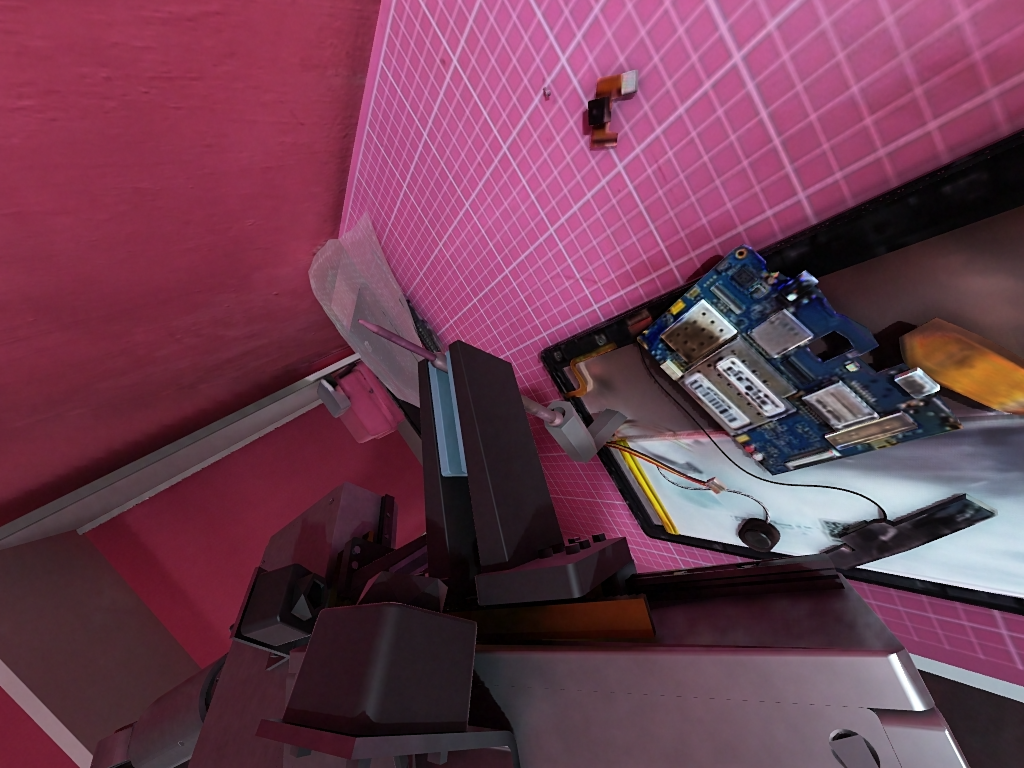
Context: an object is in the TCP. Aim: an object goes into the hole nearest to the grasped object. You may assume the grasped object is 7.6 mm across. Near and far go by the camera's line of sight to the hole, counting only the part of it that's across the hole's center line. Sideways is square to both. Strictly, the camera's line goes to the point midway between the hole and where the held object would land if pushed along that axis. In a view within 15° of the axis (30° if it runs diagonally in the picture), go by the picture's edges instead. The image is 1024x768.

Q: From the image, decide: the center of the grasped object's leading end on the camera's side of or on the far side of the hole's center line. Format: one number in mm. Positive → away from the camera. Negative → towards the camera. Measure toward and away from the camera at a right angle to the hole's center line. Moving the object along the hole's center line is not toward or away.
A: -4.8
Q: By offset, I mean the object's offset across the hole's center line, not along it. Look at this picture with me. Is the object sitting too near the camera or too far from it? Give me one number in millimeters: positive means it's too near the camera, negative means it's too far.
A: +4.8 mm
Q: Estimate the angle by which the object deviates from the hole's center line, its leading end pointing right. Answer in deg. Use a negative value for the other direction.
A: 14
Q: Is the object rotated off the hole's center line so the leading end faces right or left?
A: Right
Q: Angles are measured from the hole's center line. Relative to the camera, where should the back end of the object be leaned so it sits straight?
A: Away from the camera
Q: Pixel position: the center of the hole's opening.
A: (557, 414)
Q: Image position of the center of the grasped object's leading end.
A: (557, 419)
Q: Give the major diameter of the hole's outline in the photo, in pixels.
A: 17 px
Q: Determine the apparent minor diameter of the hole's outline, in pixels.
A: 14 px
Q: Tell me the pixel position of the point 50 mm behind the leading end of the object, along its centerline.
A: (496, 389)
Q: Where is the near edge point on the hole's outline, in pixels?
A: (561, 419)
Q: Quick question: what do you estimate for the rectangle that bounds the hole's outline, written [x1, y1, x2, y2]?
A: [549, 406, 565, 421]
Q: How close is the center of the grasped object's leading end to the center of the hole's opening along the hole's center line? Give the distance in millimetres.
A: 2.8 mm
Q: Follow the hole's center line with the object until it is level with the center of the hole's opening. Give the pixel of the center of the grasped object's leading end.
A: (558, 422)
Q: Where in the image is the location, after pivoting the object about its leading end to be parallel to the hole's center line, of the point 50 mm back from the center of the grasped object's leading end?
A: (513, 359)
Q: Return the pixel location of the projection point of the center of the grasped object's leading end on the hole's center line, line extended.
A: (555, 411)
